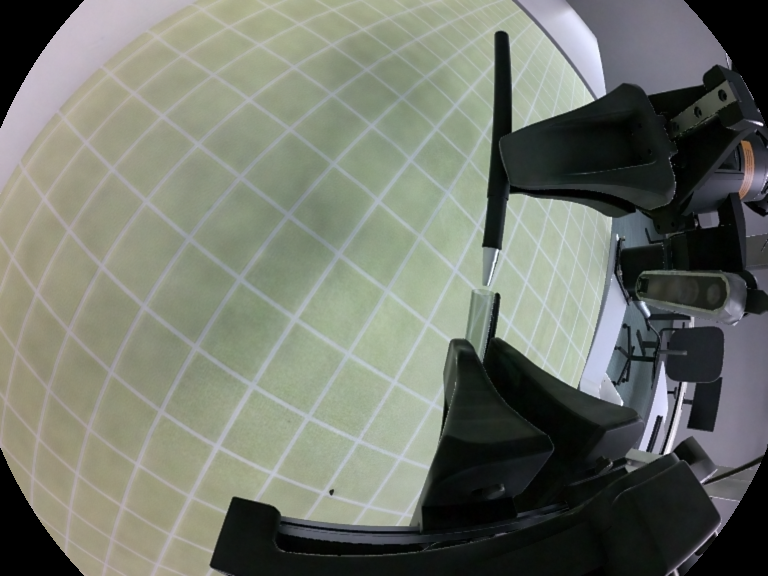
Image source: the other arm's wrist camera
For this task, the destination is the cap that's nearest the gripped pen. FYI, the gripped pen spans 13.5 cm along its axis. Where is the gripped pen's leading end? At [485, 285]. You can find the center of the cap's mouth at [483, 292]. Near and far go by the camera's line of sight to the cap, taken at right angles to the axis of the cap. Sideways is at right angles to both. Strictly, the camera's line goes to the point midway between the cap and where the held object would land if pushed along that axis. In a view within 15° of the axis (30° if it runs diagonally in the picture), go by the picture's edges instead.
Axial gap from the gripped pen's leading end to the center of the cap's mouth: 2.4 mm
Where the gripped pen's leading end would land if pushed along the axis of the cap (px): [485, 291]
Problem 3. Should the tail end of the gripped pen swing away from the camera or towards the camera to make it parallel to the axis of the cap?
Towards
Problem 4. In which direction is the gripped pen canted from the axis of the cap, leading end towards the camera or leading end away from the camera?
Towards
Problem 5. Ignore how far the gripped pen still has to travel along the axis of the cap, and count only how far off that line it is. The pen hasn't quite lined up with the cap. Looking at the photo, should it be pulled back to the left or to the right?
It should be pulled back to the left.
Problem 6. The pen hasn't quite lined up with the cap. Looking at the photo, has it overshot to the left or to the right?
It has overshot to the right.
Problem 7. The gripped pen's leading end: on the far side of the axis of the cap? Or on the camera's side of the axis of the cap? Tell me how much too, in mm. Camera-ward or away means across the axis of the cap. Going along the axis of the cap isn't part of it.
Far side, 1.5 mm
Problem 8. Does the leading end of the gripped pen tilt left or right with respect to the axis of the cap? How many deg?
Left, 2.2°
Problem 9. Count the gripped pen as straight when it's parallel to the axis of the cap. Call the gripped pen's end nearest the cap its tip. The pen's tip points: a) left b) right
a
